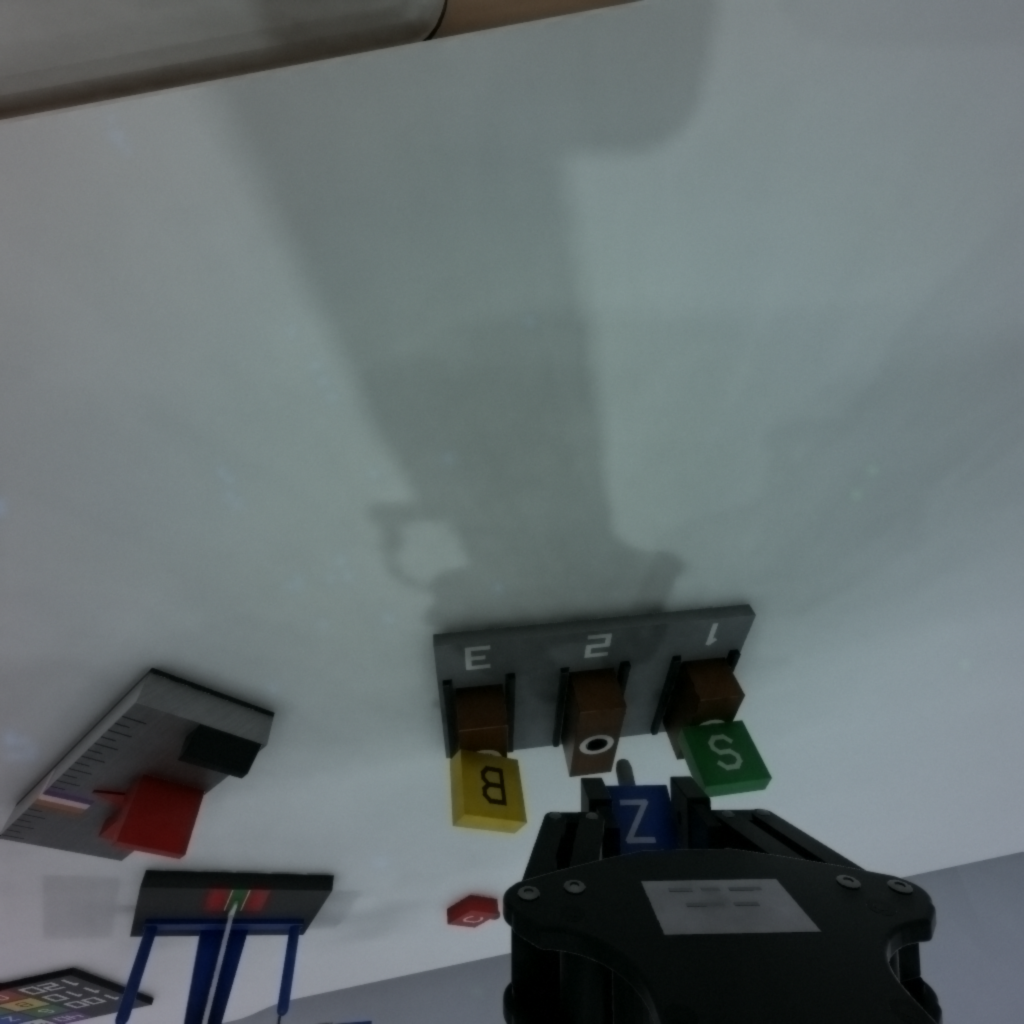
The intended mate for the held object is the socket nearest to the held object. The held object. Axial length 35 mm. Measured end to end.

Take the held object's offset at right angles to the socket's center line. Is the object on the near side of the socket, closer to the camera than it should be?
Yes
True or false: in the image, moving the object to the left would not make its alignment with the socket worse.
True
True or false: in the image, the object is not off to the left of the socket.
True
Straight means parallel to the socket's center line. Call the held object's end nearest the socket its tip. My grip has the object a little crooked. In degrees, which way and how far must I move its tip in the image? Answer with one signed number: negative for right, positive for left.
6°
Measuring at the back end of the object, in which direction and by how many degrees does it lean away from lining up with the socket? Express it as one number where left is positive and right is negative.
+6°
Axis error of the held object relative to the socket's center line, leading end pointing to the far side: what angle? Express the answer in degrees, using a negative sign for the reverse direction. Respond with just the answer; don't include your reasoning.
3
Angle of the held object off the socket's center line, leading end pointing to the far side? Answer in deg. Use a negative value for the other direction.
3
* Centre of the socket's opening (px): [596, 744]
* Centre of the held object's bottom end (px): [622, 761]
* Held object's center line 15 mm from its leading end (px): [630, 802]
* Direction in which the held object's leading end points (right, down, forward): [-0.02, -0.59, 0.81]
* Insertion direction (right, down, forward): [-0.13, -0.60, 0.79]
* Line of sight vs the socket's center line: 63°
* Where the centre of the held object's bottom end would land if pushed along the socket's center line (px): [613, 730]
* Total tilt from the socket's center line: 7°
